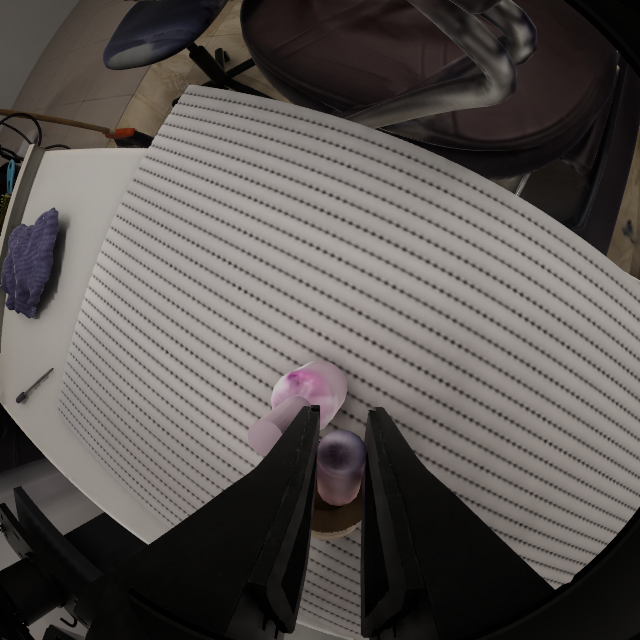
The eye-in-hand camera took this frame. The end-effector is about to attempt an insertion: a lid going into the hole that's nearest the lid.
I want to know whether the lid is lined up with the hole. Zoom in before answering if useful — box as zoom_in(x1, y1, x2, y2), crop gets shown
zoom_in(250, 420, 410, 580)
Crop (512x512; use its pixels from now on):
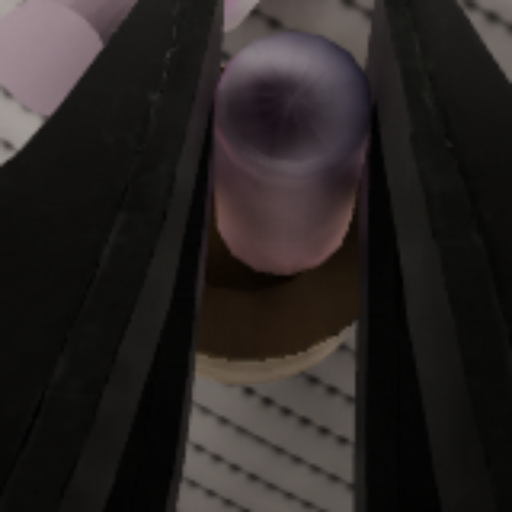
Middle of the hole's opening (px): [247, 206]
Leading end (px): [283, 212]
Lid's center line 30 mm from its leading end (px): [291, 123]
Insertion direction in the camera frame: [0.01, 0.68, 0.74]
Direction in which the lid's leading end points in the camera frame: [0.02, 0.70, 0.71]
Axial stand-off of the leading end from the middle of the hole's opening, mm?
Hard to tell when looking along the axis: about 0 to 4 mm. A side view would settle it.
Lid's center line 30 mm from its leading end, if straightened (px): [296, 132]
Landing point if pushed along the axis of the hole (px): [282, 214]
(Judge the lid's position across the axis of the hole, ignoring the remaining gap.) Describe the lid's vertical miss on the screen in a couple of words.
Too far down
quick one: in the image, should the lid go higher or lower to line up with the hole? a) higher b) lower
a
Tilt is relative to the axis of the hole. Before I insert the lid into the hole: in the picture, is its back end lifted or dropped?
Lifted
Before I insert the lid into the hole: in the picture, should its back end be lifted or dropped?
Dropped
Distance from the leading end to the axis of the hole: 4.2 mm
